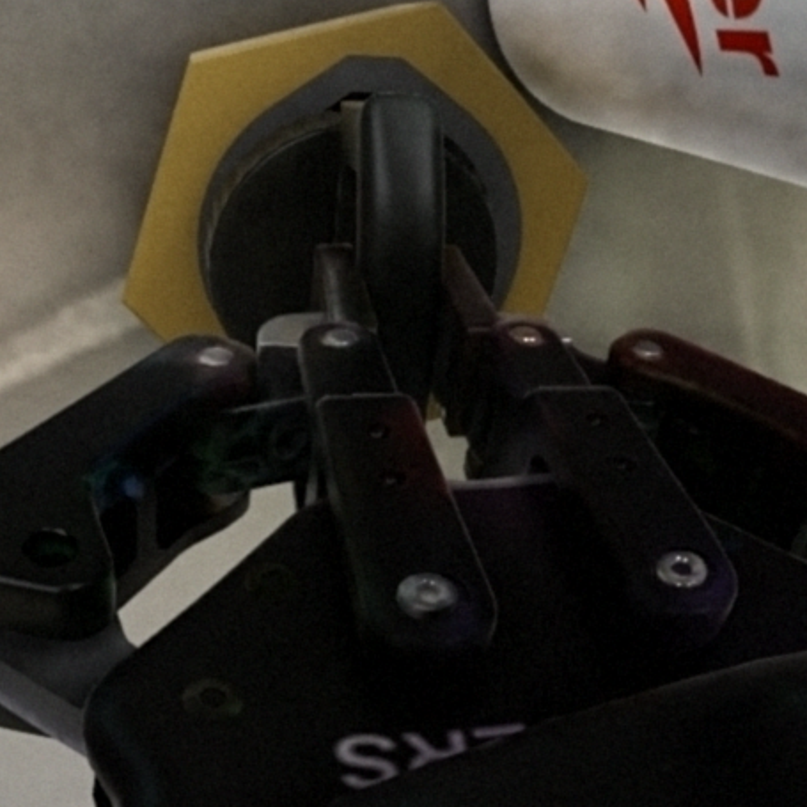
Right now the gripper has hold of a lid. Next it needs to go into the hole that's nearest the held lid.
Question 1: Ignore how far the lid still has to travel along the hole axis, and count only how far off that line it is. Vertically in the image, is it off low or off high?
High
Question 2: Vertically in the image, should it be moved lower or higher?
Lower
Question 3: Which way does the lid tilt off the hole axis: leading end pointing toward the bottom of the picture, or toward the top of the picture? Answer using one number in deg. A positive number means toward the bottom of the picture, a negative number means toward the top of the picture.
-1
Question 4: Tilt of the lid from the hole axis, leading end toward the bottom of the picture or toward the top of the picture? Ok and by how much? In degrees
Up, 1 degree
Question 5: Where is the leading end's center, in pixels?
x=343, y=246
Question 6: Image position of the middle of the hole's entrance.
x=365, y=242
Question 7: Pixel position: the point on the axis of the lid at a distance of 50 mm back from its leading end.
x=382, y=312
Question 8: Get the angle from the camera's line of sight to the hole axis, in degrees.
18 degrees
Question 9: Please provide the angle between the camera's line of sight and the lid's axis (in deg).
18 degrees
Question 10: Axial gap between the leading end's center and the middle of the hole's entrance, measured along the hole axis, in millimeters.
6.3 mm
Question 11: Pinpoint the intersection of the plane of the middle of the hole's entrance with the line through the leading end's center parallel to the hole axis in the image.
x=339, y=239
